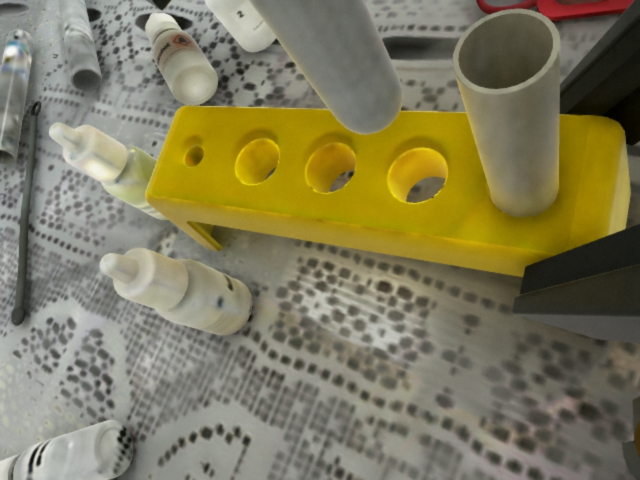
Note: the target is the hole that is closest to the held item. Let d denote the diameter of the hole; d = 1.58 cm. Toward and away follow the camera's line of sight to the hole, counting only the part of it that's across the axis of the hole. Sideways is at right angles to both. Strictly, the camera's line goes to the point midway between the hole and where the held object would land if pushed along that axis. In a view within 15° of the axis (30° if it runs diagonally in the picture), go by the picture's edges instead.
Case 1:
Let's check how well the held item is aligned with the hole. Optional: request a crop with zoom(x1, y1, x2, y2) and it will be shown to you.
zoom(240, 0, 530, 290)
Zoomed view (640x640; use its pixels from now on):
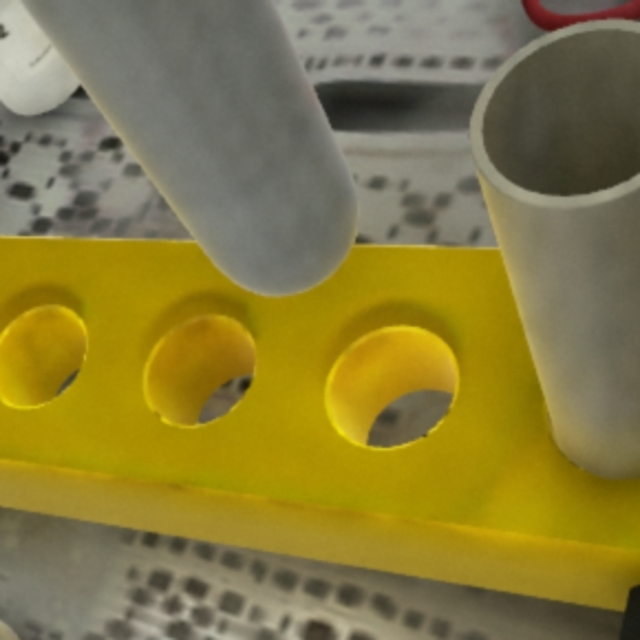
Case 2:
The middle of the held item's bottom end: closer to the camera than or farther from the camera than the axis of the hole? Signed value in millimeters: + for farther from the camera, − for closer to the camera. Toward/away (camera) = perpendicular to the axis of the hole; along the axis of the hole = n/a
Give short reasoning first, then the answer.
Lower end at [297, 247], hole at [390, 386]
Gap along the axis ≈ 30.5 mm
Pushed straight in, it lands at [376, 378]
Its miss has a component of 14.8 px farther from the camera
Scale that way ≈ 6.92 px/mm
Offset = 14.8 / 6.92 = 2.1 mm
Answer: 2.1
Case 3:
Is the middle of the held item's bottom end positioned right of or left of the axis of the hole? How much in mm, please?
left, 0.9 mm
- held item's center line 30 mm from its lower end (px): [173, 36]
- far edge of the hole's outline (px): [362, 339]
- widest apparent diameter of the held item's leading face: 132 px
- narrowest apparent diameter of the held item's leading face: 100 px
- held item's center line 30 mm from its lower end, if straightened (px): [175, 43]
